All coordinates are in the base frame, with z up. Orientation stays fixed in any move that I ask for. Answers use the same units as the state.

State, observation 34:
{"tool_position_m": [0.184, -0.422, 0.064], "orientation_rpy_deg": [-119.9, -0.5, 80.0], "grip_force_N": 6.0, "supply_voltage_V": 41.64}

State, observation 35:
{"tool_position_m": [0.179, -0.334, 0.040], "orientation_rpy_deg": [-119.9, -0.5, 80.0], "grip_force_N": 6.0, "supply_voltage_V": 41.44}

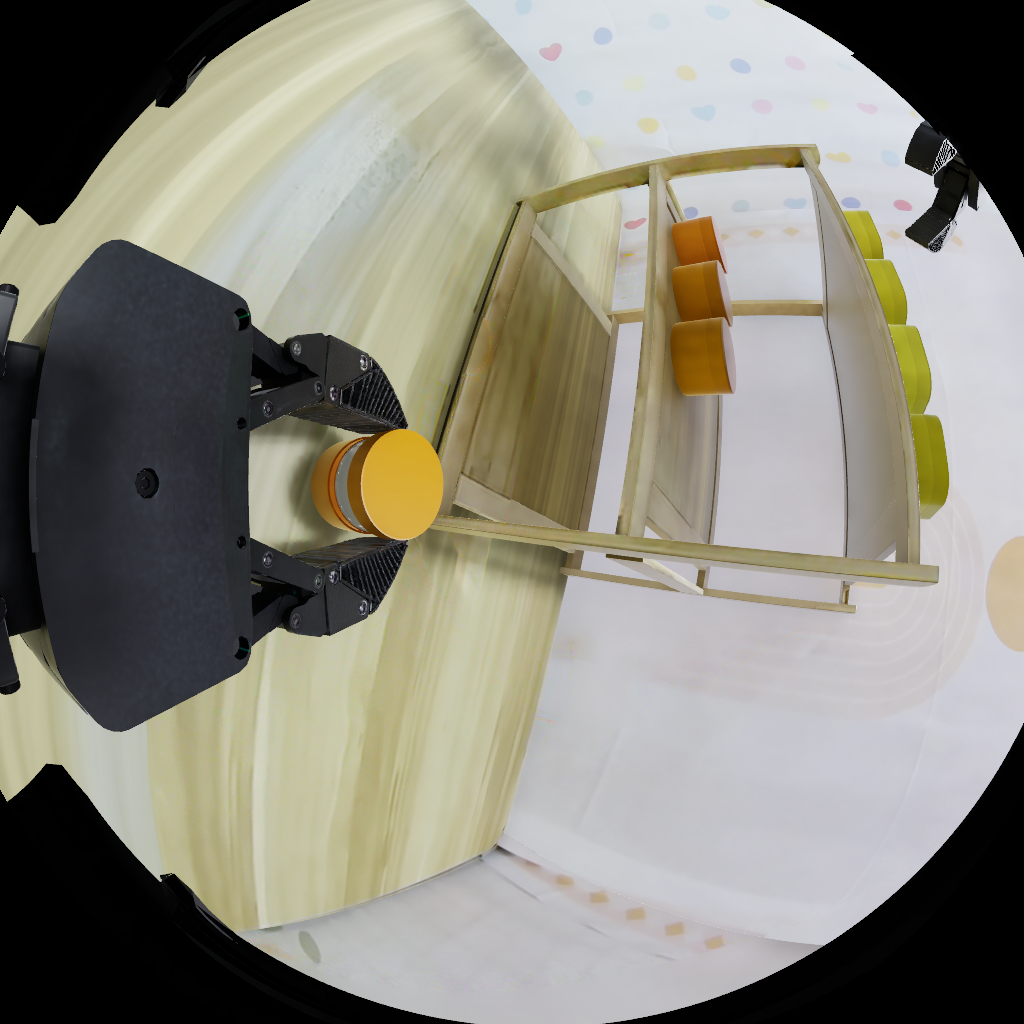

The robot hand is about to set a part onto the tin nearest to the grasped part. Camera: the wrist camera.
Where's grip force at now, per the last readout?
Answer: 6.0 N
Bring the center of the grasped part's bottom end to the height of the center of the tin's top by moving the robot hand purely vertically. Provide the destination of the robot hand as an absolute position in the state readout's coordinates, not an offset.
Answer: [0.179, -0.334, 0.023]
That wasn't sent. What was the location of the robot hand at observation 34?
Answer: [0.184, -0.422, 0.064]
